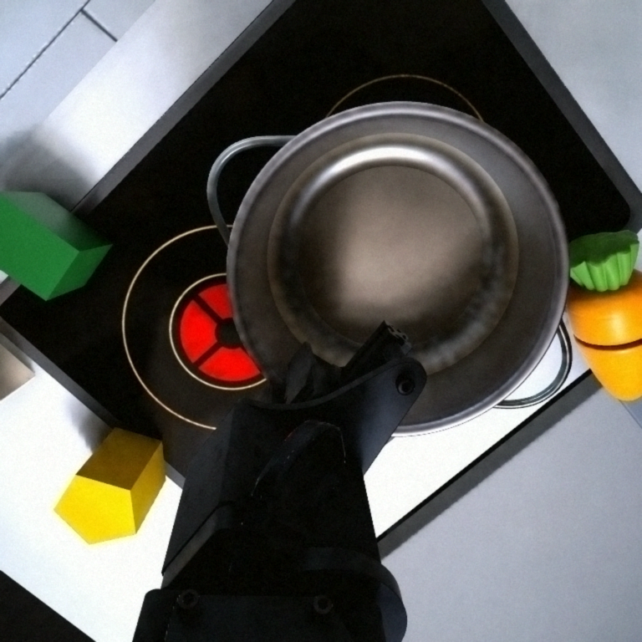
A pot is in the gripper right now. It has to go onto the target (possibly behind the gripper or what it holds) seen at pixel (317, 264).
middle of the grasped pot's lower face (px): (388, 261)
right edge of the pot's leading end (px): (498, 263)
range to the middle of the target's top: 24.1 cm
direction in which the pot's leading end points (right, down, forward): [0.12, -0.28, 0.95]
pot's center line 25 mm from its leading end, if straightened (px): (399, 269)
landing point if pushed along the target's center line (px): (383, 257)

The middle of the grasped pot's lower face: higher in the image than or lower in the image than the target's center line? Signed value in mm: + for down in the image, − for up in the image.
-3.1

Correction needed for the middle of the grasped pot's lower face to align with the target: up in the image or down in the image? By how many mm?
3.1 mm down

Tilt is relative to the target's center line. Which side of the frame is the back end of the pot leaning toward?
Left

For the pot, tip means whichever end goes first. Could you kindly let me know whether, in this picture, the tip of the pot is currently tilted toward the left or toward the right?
The tip is tilted toward the right.

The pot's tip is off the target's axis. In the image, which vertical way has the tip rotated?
Up

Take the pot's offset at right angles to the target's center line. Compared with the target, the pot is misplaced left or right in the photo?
Right

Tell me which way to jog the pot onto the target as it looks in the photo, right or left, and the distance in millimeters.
Left, 32.5 millimeters
